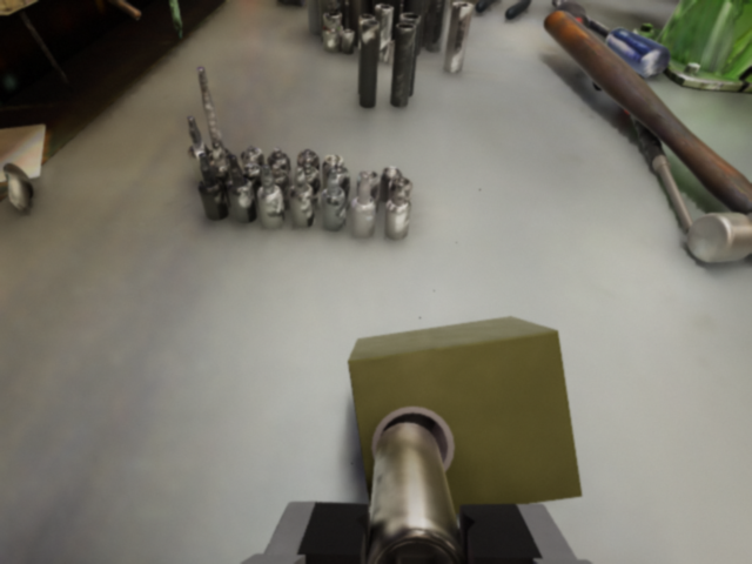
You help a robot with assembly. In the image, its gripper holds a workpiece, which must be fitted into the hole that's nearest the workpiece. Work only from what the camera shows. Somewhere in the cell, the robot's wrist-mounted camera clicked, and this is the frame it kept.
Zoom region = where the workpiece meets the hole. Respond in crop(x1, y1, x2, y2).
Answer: crop(310, 364, 510, 564)
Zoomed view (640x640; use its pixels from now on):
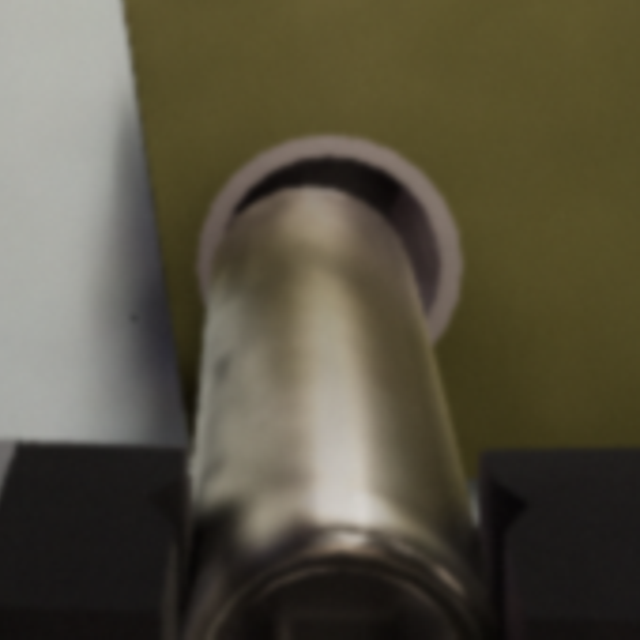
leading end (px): [310, 280]
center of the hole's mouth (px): [329, 265]
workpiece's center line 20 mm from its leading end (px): [319, 399]
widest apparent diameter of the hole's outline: 223 px
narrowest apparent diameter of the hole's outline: 217 px
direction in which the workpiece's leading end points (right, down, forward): [0.04, -0.04, 1.00]
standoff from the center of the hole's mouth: 1.8 mm
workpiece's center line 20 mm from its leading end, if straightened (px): [325, 392]
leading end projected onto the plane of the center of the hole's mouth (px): [309, 272]
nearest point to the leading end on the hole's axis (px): [330, 273]

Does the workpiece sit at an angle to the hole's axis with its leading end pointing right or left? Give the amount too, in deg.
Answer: right, 1°

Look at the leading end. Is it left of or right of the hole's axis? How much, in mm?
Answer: left, 1.8 mm

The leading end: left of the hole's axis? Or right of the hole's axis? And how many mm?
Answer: left, 1.8 mm

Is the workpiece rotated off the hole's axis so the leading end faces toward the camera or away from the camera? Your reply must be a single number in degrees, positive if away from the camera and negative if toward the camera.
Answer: -1

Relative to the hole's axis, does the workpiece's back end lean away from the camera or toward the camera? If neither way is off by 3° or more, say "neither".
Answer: neither

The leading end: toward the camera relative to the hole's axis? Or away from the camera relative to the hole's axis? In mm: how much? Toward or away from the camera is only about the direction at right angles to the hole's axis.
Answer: away, 0.4 mm
